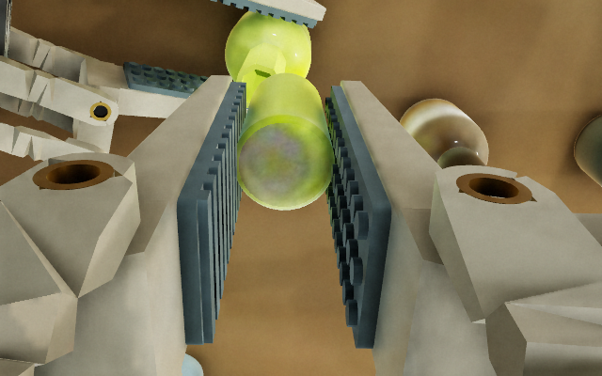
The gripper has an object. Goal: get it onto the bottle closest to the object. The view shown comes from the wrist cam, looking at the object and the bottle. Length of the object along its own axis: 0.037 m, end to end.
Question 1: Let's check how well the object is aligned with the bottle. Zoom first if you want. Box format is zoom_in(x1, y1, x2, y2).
zoom_in(220, 30, 390, 200)
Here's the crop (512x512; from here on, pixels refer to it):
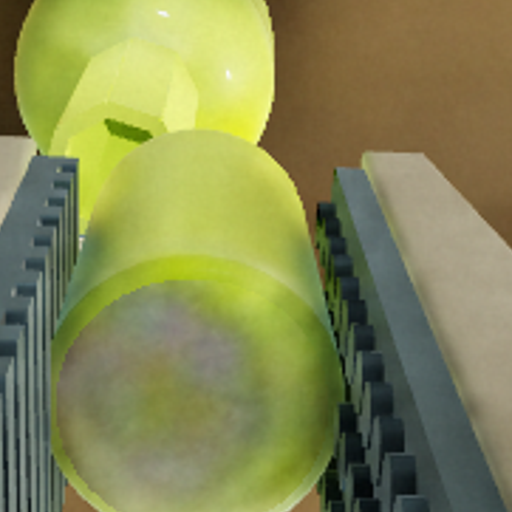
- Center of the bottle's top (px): [114, 174]
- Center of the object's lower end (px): [198, 233]
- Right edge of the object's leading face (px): [305, 232]
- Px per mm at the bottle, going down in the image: 11.2
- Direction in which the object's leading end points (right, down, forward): [-0.02, -0.42, 0.91]

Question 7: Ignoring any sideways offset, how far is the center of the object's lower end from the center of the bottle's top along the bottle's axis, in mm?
Hard to tell from nearly end-on: about 12 to 26 mm. A side view would settle it.
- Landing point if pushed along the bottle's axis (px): [203, 179]

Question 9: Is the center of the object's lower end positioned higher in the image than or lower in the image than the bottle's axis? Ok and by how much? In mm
0.5 mm lower

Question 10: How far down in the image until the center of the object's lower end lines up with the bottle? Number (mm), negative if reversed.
-0.5

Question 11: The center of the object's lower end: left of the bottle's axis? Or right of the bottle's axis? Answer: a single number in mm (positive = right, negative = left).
7.8

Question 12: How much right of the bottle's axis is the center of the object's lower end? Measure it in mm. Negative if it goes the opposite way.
7.8
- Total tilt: 1.1°
